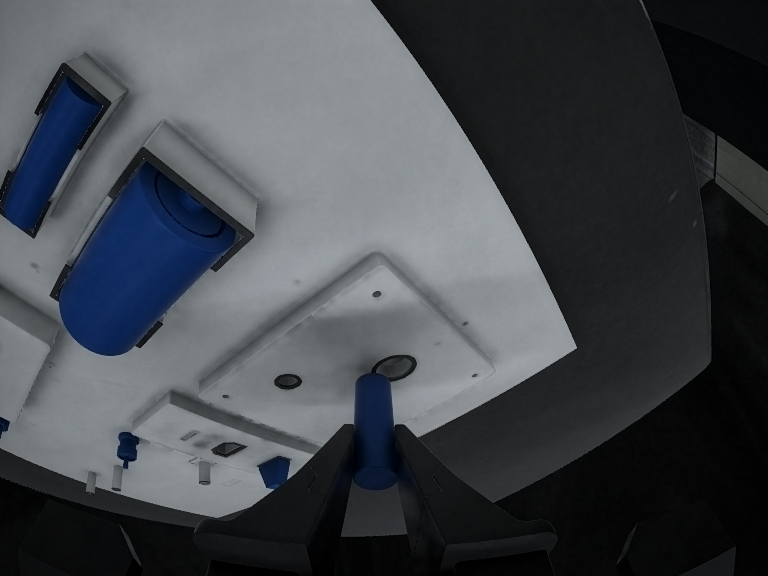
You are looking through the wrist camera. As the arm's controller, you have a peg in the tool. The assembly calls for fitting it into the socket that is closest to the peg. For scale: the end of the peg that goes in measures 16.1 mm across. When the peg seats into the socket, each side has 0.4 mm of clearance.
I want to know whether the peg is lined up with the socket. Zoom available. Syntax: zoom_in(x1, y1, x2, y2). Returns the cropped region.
zoom_in(260, 310, 460, 510)
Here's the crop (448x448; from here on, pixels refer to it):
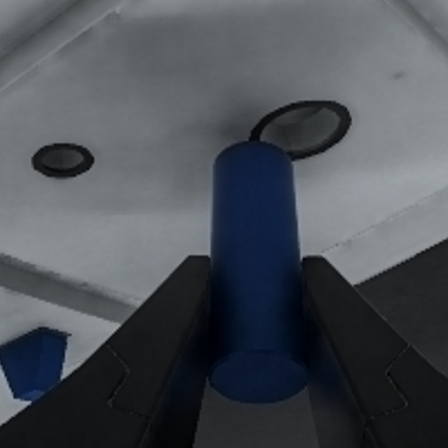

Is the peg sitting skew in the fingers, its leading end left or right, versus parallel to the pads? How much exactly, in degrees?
Left, 1 degree

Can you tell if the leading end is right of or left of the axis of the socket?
Left

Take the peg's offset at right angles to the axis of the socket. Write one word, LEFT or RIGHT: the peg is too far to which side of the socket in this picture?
LEFT

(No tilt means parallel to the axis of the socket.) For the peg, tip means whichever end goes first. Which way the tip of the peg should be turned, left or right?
It should be turned to the left.

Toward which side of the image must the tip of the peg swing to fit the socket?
Left

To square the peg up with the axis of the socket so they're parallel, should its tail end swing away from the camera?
Yes

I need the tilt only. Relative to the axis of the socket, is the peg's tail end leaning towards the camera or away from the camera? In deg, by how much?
Towards, 17 degrees

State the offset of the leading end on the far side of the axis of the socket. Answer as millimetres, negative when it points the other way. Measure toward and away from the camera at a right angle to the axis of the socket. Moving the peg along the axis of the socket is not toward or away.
-4

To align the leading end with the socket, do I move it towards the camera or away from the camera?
Away

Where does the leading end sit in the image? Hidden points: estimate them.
(253, 168)

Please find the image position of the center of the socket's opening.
(300, 131)

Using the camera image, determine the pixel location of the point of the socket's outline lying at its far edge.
(305, 152)

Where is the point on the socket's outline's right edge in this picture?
(340, 121)

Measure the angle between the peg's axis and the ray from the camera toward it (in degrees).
43 degrees

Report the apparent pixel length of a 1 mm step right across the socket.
4.8

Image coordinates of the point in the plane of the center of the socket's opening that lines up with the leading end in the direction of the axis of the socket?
(244, 134)
